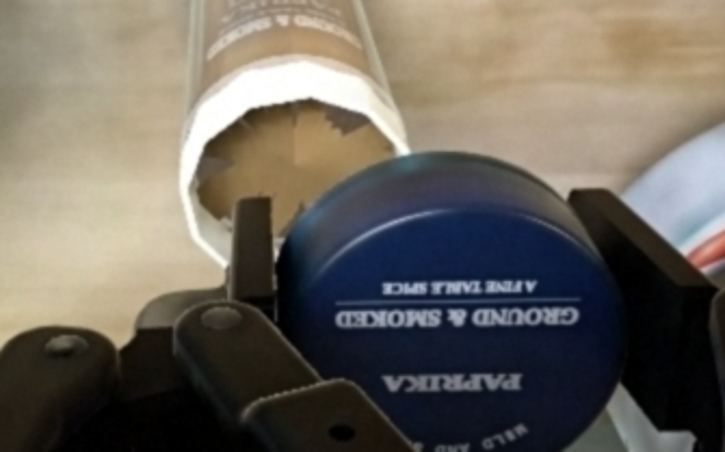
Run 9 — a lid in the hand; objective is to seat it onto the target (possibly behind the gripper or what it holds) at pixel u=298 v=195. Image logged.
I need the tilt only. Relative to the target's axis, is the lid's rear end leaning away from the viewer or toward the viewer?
Toward
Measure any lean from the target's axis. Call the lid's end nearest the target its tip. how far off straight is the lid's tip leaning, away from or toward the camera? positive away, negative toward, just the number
+5°
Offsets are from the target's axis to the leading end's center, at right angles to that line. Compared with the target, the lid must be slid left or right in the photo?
Left
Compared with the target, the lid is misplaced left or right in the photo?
Right
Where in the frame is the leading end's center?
[431, 296]
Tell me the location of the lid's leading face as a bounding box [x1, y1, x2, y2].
[270, 151, 596, 425]
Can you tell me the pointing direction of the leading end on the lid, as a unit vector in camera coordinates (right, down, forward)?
[0.02, -0.37, 0.93]
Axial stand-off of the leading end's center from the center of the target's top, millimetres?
34.9 mm
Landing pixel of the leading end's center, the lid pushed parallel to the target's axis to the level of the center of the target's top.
[394, 179]
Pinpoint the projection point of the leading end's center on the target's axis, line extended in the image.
[316, 315]
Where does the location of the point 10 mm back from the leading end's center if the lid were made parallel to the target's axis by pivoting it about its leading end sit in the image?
[444, 339]
